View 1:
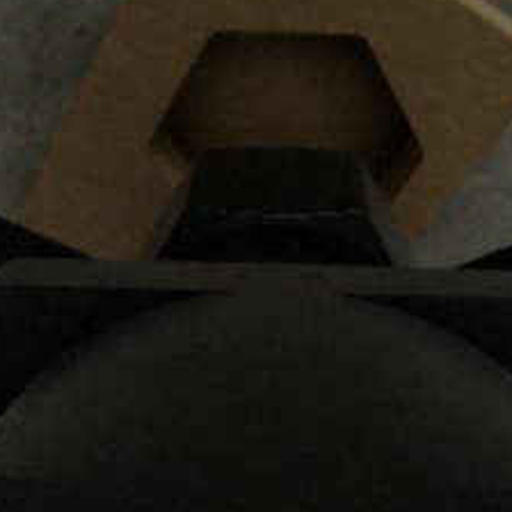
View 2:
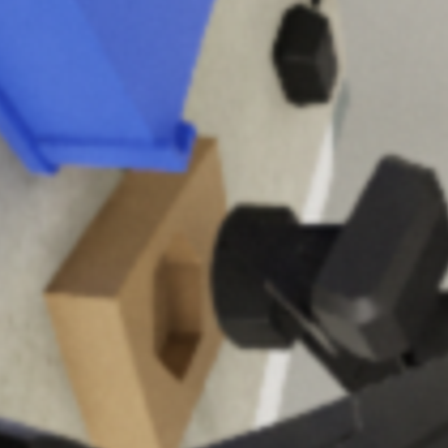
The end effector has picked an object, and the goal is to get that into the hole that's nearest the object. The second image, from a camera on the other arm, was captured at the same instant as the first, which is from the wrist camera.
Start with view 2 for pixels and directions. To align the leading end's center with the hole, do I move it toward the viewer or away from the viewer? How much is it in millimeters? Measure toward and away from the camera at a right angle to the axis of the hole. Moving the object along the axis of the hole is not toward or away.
Toward, 6.6 mm
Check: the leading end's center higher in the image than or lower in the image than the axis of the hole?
Higher
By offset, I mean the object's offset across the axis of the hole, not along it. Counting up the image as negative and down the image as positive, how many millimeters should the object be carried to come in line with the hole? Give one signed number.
+14.0 mm
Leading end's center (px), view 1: [276, 258]
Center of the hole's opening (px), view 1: [284, 150]
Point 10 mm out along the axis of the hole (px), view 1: [283, 168]
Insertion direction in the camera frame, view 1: [0.01, -0.56, 0.83]
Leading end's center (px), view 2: [231, 276]
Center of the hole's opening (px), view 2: [178, 306]
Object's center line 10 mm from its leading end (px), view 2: [252, 277]
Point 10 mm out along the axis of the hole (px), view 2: [199, 307]
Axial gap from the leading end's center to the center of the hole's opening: 22.4 mm
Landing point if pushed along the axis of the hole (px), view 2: [185, 273]
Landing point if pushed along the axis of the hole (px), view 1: [281, 209]
